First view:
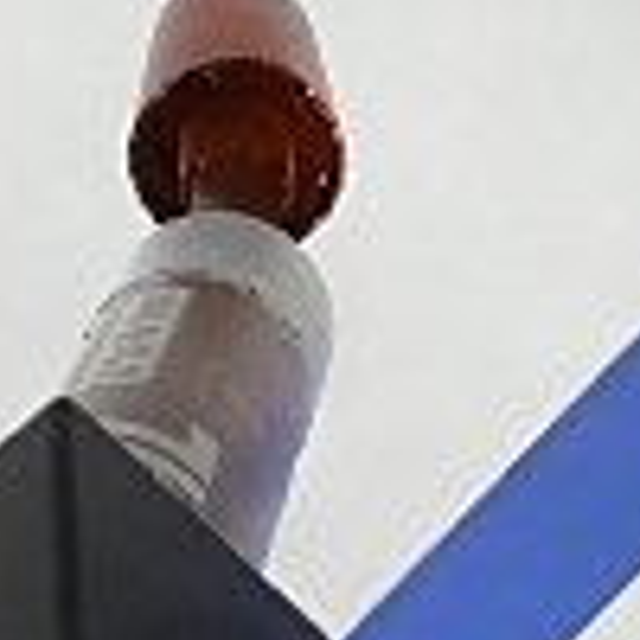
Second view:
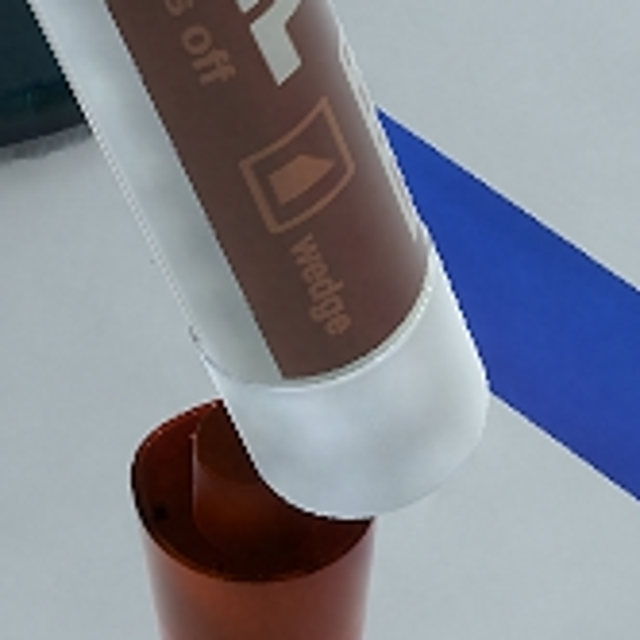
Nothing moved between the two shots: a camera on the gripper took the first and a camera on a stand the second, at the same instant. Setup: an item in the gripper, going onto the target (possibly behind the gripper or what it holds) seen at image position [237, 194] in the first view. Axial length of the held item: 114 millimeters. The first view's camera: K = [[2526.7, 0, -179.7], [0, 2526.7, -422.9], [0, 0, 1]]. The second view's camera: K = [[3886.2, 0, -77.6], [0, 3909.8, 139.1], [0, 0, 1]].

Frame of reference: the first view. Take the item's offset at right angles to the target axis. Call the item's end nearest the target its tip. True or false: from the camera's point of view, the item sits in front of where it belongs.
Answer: False
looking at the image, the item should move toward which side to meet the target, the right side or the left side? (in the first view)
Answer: the right side
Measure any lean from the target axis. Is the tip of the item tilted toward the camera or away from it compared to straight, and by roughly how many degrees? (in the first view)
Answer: Away from the camera, 13.6°
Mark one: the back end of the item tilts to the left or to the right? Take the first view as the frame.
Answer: left
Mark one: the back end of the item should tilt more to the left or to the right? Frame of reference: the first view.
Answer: right
